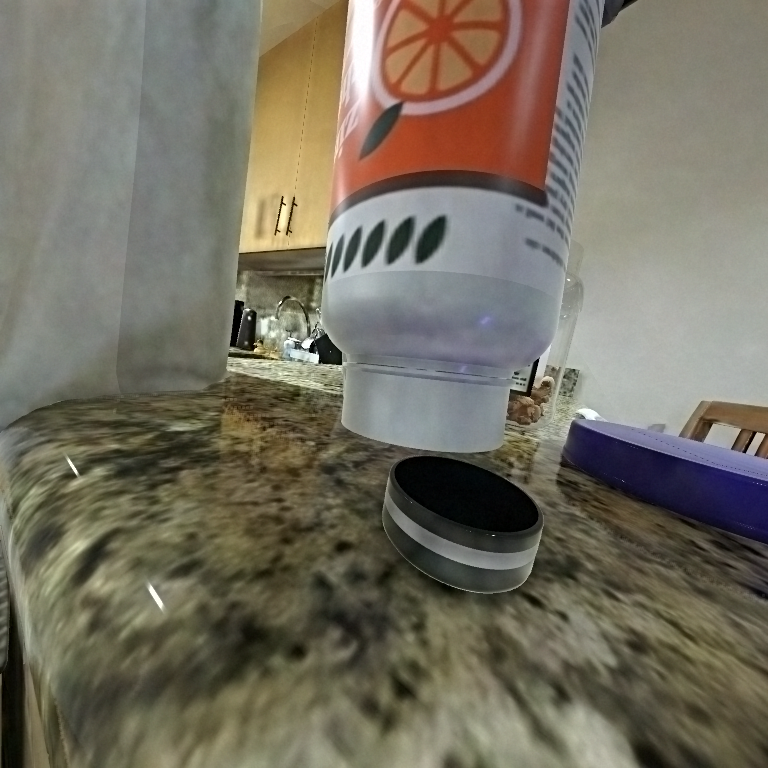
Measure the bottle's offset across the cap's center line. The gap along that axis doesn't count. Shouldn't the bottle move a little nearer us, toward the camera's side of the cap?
No
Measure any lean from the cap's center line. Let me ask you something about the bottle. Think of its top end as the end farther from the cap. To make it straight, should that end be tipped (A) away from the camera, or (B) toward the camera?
B
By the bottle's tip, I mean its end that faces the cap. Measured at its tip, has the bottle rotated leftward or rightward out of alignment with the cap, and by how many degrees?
Rightward, 5°
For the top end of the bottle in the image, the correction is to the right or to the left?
right
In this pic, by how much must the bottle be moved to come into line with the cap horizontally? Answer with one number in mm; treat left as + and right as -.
-13.1 mm
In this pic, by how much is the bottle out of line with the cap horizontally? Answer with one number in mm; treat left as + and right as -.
+13.1 mm
